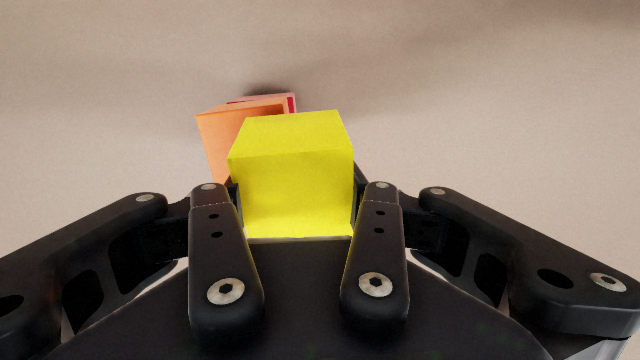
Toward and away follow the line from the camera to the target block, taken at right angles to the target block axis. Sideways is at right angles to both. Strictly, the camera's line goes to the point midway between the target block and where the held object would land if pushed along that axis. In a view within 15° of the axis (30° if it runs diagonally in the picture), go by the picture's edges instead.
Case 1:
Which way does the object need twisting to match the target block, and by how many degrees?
Counterclockwise, 3°
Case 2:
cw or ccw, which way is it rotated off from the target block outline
cw
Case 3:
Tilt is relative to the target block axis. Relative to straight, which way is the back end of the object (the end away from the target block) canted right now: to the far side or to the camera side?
Far side
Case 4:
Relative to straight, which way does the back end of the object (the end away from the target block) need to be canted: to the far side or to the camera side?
Camera side
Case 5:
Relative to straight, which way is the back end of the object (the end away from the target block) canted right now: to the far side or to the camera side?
Far side
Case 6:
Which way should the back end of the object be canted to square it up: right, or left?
It should be canted left.
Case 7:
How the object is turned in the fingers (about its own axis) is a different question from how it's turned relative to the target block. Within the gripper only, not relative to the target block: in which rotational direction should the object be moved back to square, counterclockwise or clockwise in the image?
Clockwise
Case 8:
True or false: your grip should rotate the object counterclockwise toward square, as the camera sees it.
False
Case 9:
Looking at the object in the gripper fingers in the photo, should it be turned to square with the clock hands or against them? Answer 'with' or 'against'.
with
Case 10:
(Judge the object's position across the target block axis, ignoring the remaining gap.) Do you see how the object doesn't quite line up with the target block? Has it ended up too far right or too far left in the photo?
It's ended up too far right.
